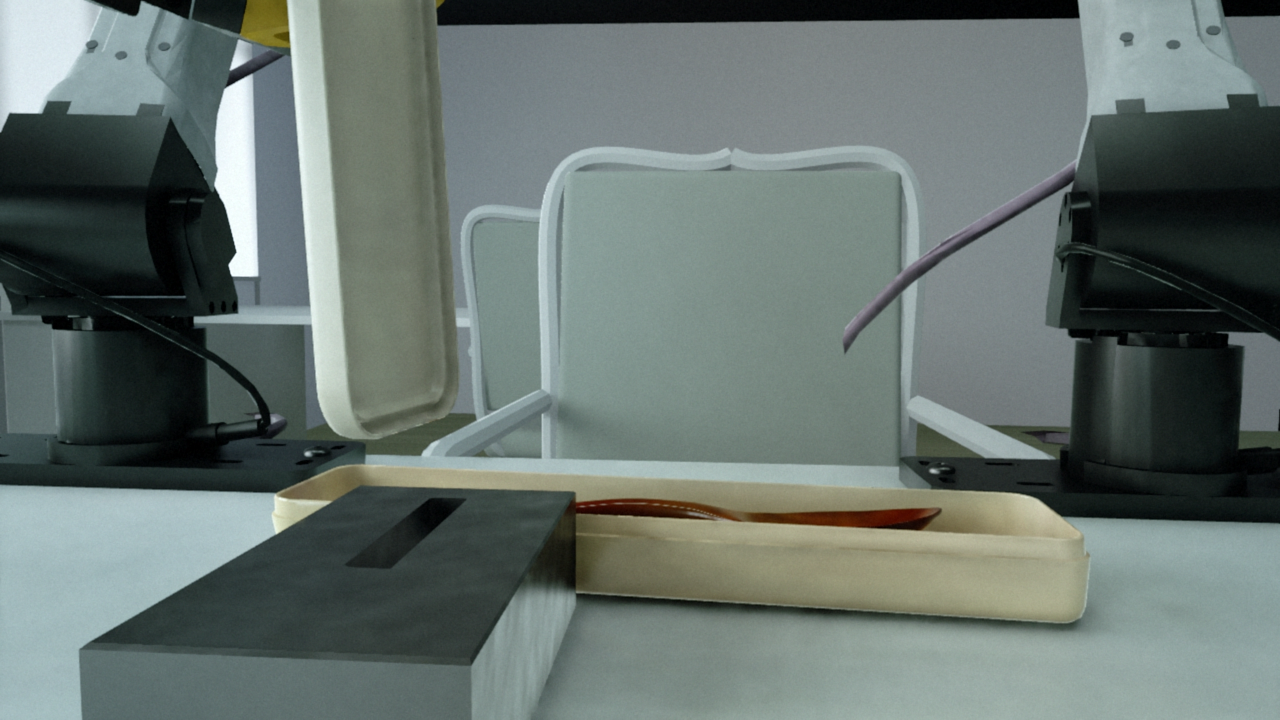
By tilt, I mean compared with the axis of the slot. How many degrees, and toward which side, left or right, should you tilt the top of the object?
3 degrees, right

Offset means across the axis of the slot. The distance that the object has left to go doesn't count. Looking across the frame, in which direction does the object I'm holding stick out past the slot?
To the left.

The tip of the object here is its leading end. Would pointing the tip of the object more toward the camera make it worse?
Yes

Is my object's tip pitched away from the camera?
No.
